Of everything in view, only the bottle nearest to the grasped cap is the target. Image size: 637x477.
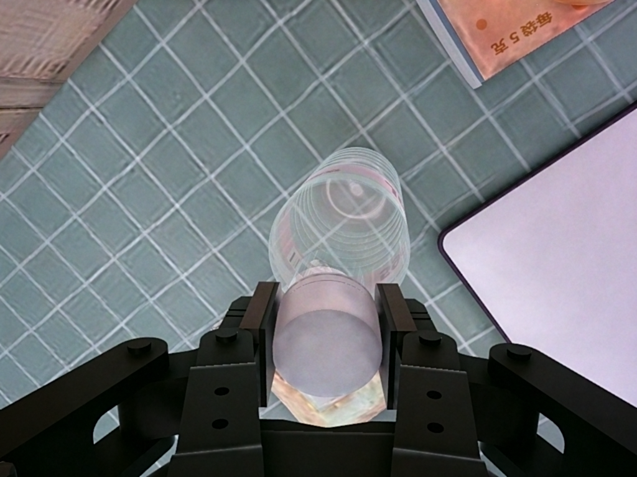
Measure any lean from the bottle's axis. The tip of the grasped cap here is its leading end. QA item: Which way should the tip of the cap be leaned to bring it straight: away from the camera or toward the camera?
The tip should be leaned 6° away from the camera.
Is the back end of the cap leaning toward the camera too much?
No
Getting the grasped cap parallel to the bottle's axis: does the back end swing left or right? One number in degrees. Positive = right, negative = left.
-8
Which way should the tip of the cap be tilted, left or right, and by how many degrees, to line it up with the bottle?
Right, 8 degrees
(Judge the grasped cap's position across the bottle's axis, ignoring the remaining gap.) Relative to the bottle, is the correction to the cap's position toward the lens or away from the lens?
Away from the lens
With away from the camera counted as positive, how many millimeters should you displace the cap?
2 mm
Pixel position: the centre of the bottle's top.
(323, 302)
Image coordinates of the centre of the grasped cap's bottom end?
(327, 314)
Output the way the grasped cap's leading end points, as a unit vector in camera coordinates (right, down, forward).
[0.02, -0.41, 0.91]
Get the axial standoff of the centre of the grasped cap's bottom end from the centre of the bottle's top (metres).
0.013
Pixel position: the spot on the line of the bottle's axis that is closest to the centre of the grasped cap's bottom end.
(318, 319)
